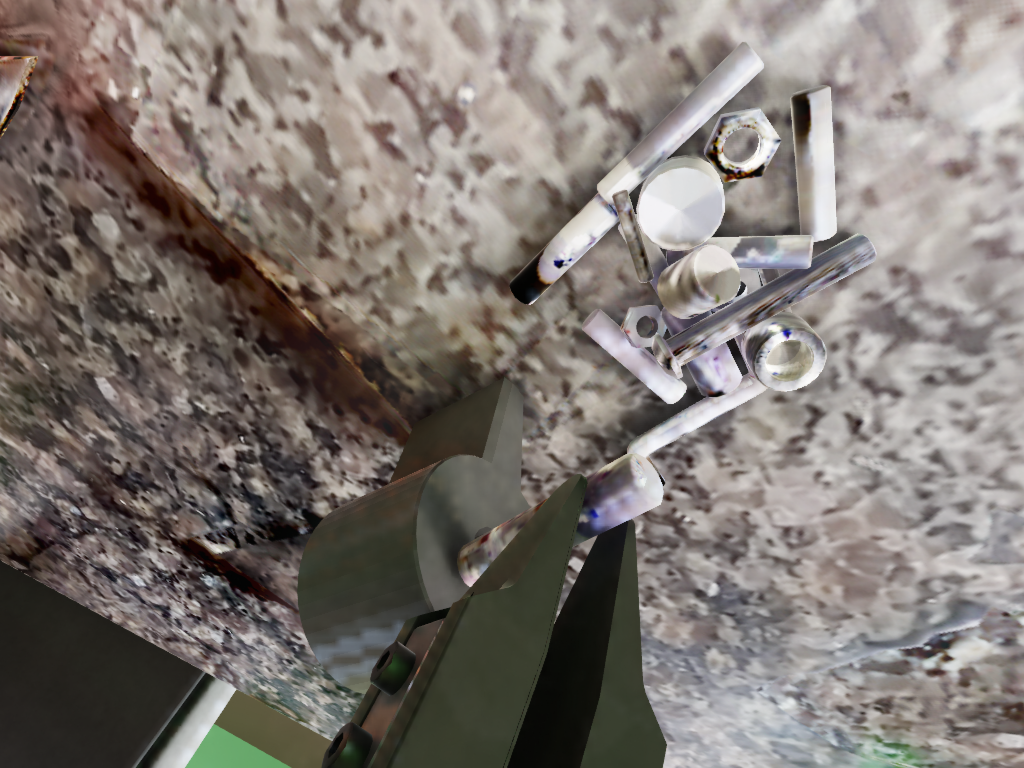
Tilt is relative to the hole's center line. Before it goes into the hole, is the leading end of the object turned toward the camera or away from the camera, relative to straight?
away
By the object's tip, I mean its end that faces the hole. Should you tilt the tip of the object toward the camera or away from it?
toward
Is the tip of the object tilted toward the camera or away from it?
away
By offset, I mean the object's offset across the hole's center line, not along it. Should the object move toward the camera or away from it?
away
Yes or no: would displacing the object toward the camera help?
No
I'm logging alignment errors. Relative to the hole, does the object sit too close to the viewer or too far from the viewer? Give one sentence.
It sits too close to the viewer.
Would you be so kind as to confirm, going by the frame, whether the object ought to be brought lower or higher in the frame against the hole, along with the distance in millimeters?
Higher, 1.7 mm
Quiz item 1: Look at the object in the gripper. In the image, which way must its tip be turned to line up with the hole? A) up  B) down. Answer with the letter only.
A
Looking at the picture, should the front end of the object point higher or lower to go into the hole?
higher
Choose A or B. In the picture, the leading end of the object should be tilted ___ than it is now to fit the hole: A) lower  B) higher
B
